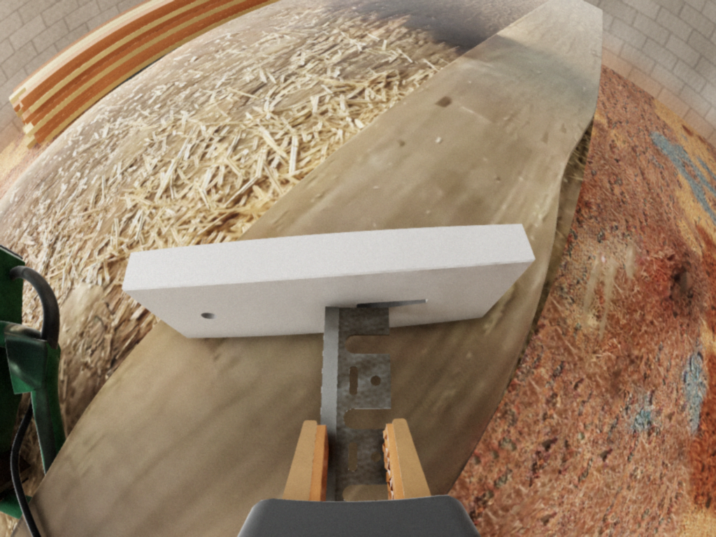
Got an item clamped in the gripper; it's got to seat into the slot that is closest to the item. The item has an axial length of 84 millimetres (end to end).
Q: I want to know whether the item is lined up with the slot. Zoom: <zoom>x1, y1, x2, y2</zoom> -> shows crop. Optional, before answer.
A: <zoom>150, 177, 510, 537</zoom>
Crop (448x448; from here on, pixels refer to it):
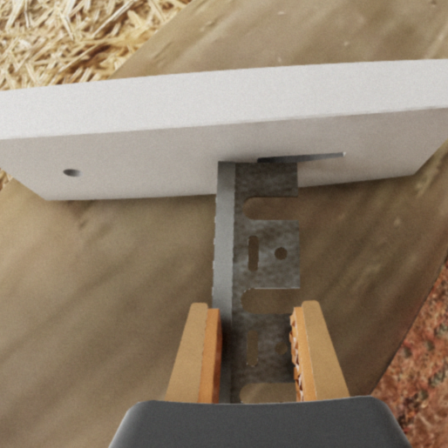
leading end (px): (257, 163)
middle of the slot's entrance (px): (301, 158)
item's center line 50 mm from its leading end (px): (255, 328)
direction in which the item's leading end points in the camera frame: [0.01, -0.88, 0.48]
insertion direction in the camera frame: [-0.09, -0.88, 0.48]
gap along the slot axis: 3 mm
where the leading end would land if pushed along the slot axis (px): (256, 155)
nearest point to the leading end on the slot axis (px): (302, 166)
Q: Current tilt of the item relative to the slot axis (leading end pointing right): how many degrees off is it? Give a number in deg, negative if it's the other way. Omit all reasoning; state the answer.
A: 5
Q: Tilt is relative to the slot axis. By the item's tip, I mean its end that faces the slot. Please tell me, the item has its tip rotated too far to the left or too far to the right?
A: Too far to the right.
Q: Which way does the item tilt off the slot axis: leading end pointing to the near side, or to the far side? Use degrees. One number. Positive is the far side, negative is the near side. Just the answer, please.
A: 1
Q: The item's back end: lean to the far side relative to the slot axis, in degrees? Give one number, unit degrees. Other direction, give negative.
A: -1
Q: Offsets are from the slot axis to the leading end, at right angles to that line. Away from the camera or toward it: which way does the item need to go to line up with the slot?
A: away
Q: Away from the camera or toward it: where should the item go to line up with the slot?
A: Away from it
